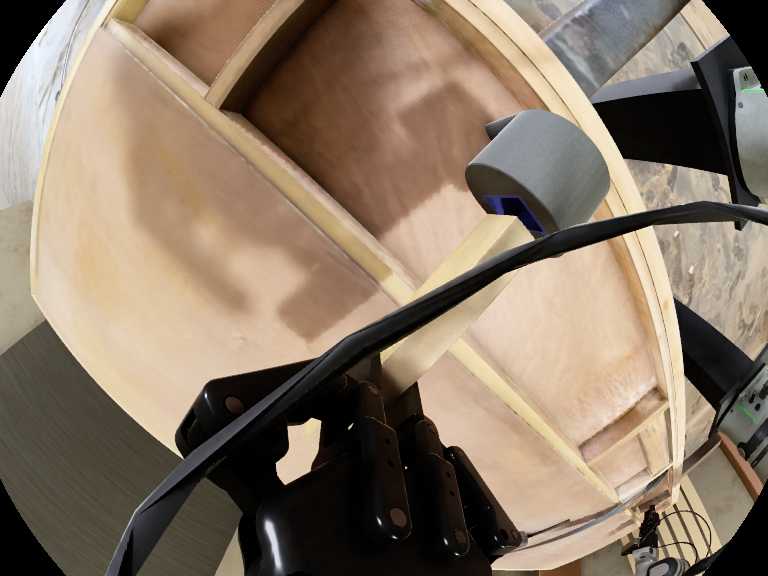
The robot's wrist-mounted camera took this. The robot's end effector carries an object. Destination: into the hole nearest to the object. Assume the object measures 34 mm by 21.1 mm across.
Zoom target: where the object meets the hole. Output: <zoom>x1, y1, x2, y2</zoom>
<zoom>310, 120, 590, 400</zoom>
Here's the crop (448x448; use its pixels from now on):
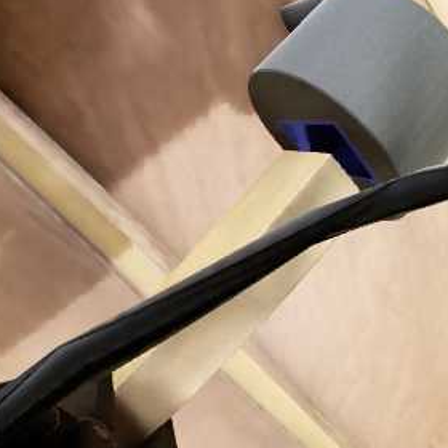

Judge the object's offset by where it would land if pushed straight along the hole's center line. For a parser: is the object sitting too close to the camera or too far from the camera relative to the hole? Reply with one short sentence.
It is too far from the camera.

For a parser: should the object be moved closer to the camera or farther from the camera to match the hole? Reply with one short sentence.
It should be moved closer to the camera.

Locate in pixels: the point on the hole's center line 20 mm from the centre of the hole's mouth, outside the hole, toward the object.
(286, 191)

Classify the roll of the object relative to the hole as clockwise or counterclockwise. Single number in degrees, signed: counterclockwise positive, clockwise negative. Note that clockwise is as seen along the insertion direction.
2

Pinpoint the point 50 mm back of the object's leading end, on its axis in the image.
(226, 283)

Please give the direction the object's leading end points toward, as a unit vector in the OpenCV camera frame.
[0.67, -0.74, -0.12]

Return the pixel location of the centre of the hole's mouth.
(323, 149)

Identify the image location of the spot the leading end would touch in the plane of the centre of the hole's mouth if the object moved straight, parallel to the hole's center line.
(333, 161)

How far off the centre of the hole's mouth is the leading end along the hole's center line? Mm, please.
5.7 mm

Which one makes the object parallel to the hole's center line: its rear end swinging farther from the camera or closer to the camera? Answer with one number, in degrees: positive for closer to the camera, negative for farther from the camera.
1

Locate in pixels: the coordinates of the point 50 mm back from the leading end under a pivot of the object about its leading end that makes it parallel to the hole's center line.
(224, 281)

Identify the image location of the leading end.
(323, 173)

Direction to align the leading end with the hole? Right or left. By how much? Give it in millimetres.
Left, 5.1 mm

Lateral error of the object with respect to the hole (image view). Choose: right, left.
Right

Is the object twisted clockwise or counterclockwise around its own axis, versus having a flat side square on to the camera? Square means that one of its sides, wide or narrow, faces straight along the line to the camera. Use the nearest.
Clockwise

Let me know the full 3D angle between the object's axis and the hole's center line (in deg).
1°
